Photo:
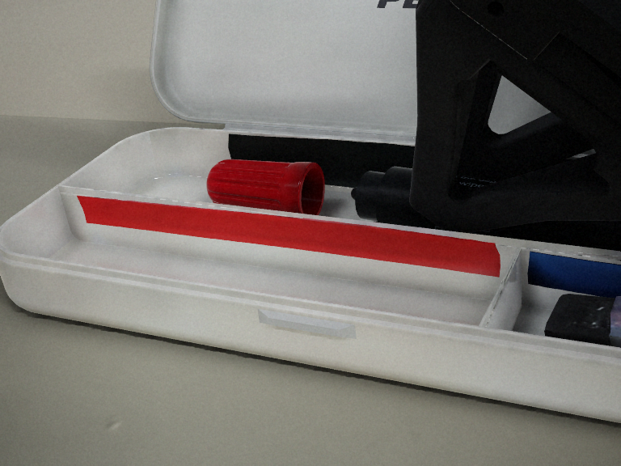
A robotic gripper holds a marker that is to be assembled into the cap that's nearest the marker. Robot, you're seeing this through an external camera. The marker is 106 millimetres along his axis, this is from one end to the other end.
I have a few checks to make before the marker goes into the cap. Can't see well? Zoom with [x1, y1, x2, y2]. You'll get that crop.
[300, 130, 470, 300]
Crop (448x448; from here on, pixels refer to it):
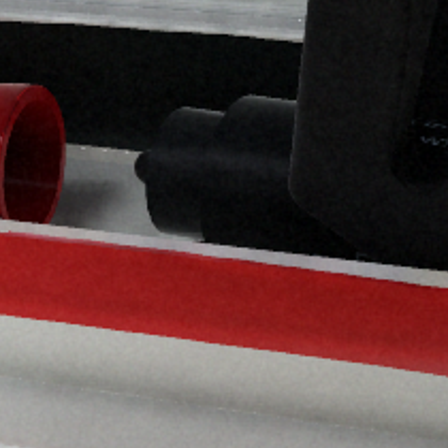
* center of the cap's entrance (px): (32, 167)
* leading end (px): (136, 164)
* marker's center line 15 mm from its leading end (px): (261, 184)
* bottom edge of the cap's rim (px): (25, 235)
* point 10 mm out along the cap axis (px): (116, 175)
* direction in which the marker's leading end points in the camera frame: [-0.85, -0.16, 0.50]
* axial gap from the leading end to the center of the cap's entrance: 13.0 mm
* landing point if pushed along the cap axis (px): (27, 153)
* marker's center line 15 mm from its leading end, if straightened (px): (268, 178)

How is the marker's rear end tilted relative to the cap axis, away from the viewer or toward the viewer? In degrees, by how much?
toward, 6°

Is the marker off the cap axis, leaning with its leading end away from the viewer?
yes

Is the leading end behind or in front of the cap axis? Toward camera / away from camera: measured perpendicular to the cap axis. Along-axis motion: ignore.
in front

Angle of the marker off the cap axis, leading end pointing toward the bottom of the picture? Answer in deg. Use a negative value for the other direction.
-3

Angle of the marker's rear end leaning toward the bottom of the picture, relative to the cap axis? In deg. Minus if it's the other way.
3
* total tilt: 7°
